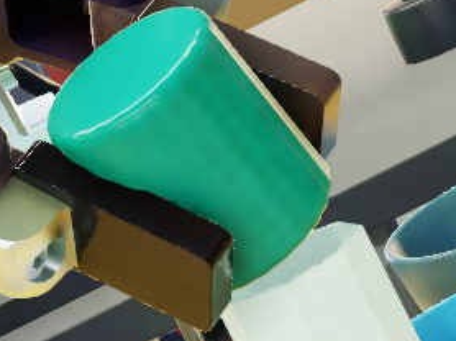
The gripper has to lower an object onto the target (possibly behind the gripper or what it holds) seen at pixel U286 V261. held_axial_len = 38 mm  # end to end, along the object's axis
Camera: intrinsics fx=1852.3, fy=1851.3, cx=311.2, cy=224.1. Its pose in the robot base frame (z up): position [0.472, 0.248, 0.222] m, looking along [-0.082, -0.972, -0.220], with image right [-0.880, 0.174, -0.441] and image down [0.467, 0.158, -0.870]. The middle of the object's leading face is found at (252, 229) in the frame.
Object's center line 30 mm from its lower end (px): (151, 105)
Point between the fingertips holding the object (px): (280, 204)
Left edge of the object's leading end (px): (172, 288)
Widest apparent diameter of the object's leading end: 198 px
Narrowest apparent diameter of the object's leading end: 92 px
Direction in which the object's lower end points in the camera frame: [0.54, 0.69, 0.48]
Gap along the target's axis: 7.3 mm
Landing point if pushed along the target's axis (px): (271, 265)

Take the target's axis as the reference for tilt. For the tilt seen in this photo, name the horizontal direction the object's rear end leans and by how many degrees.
Left, 10°

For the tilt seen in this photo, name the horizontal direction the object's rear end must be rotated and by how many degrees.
Right, 10°

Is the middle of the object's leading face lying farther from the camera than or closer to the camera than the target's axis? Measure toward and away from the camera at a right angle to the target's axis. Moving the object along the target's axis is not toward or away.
Farther

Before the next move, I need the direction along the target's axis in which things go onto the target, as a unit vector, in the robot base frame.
[0.00, 0.00, -1.00]

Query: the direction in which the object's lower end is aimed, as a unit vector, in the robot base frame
[-0.20, -0.27, -0.94]

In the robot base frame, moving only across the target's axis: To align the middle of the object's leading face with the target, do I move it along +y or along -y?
+y

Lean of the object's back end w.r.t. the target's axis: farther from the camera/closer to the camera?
Closer

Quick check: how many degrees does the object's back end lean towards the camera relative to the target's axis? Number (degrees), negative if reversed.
16
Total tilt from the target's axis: 19°
